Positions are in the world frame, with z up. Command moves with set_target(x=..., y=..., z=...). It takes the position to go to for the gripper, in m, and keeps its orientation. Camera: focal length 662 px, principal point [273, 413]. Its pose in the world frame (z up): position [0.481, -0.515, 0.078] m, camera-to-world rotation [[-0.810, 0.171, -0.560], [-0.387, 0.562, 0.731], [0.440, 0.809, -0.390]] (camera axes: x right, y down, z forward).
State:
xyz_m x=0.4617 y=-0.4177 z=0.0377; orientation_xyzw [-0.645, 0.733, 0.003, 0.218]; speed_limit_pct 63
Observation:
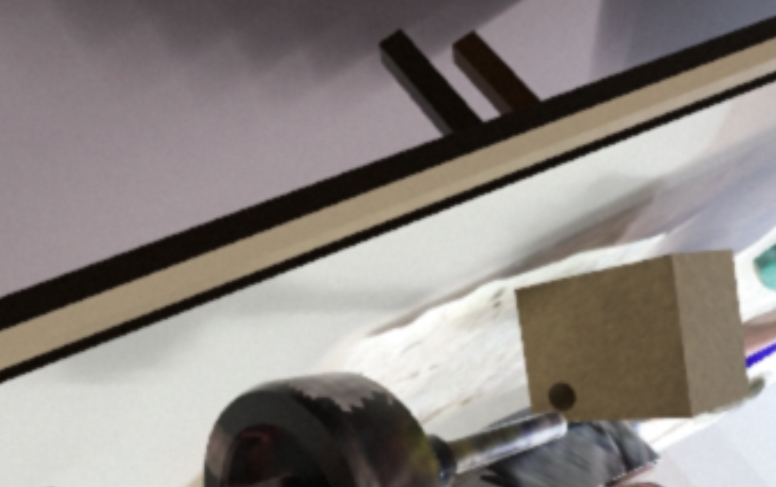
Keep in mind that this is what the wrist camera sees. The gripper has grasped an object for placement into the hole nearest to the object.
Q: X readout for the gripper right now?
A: 0.4617 m
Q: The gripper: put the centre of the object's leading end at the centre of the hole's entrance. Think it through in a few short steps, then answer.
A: Now at x=0.4617 y=-0.4177 z=0.0377
Move by x=-0.0148 y=0.0021 z=-0.0081
x: 0.4617 - 0.0148 = 0.4469
y: -0.4177 + 0.0021 = -0.4156
z: 0.0377 - 0.0081 = 0.0296
Answer: set_target(x=0.4469, y=-0.4156, z=0.0296)
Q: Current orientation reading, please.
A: [-0.645, 0.733, 0.003, 0.218]
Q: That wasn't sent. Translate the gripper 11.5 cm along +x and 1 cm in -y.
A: set_target(x=0.5767, y=-0.4277, z=0.0377)
